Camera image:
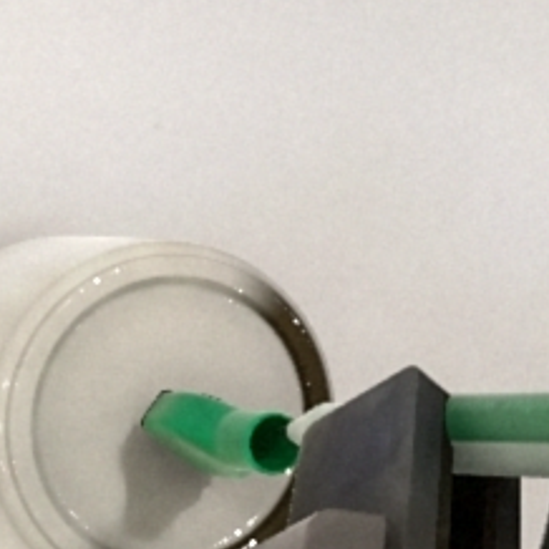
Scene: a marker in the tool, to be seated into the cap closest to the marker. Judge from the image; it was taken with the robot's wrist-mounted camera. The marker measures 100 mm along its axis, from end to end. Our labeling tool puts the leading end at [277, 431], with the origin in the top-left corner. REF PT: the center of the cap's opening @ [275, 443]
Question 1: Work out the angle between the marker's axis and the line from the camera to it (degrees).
32

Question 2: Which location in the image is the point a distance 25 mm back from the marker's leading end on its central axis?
[372, 432]

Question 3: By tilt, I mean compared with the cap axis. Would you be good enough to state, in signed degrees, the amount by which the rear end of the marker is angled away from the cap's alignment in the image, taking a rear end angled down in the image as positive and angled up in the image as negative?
-3°

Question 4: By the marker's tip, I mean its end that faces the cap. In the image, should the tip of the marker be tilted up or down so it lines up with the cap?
up

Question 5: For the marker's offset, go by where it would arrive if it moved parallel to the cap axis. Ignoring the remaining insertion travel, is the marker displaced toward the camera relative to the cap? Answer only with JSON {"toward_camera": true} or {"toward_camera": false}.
{"toward_camera": true}

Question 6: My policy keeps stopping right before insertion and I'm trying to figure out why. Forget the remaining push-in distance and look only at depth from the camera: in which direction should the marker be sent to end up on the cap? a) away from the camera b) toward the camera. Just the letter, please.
a

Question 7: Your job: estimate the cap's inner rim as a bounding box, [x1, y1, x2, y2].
[249, 415, 300, 471]

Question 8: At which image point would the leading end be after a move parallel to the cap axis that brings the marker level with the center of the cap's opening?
[241, 427]

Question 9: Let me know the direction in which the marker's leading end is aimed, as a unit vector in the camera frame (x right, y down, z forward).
[-0.61, 0.09, 0.79]

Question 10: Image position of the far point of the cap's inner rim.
[300, 445]

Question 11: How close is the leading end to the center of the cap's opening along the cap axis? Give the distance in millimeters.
15.3 mm

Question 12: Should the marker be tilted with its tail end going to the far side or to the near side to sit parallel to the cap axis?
near side
